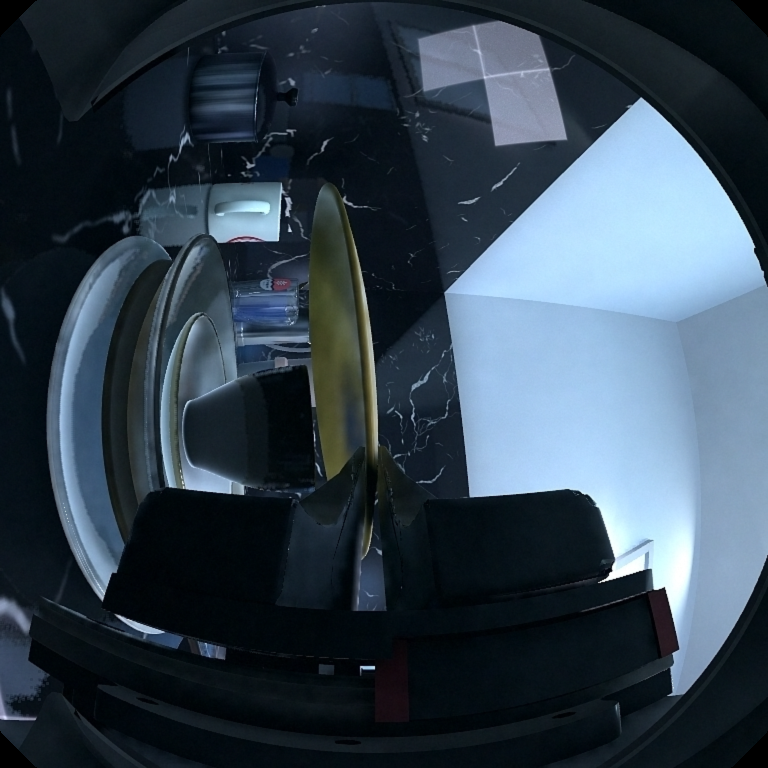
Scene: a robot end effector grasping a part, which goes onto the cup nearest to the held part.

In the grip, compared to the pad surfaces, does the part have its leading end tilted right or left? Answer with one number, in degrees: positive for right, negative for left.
-75
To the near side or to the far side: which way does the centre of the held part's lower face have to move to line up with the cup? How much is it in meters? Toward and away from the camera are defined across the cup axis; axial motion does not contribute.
Hard to tell from this view: probably between 0.0140 m to the near side and 0.0120 m to the far side. I'd look again from closer, or from another side.
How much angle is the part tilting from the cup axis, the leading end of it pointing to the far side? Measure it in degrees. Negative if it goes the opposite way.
1
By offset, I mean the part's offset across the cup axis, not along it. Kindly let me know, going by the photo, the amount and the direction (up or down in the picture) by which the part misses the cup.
Up, 33.6 mm
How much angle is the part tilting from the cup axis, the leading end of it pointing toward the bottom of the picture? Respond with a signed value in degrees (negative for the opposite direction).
3
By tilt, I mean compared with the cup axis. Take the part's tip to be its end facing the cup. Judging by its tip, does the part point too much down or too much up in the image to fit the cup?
down
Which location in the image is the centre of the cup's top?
(308, 428)
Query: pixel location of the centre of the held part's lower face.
(324, 372)
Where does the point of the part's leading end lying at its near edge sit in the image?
(360, 344)
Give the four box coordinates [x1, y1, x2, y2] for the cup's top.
[303, 363, 315, 492]
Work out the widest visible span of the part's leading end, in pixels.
379
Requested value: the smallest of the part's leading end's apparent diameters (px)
50
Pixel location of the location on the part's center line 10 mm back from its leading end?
(340, 371)
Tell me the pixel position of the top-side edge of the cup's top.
(305, 363)
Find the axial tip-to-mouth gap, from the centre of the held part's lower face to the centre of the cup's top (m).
0.0118
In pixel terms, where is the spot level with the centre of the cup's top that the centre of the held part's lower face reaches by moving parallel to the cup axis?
(305, 373)
